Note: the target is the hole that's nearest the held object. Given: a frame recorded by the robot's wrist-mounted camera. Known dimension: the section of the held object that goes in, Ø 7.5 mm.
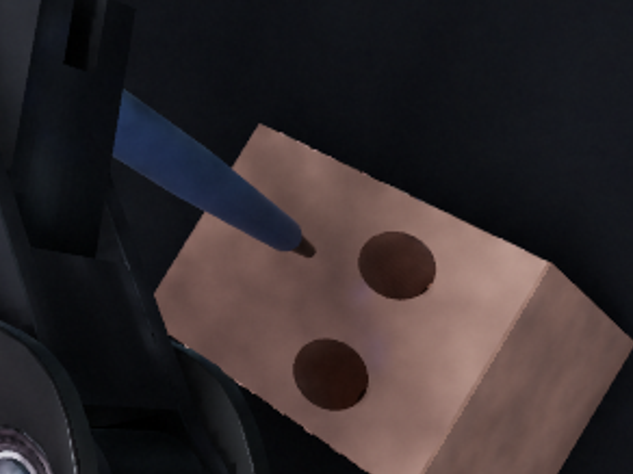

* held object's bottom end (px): (307, 250)
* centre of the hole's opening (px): (396, 265)
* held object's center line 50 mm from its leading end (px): (155, 148)
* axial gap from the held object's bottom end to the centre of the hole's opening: 29.6 mm
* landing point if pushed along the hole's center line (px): (380, 305)
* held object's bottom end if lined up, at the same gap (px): (325, 207)
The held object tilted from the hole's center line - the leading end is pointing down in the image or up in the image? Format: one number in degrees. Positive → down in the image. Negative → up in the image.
-1
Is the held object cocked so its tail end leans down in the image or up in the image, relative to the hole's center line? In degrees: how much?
down, 1°
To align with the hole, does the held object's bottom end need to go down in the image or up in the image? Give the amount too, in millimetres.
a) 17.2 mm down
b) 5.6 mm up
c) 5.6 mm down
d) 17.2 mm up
b
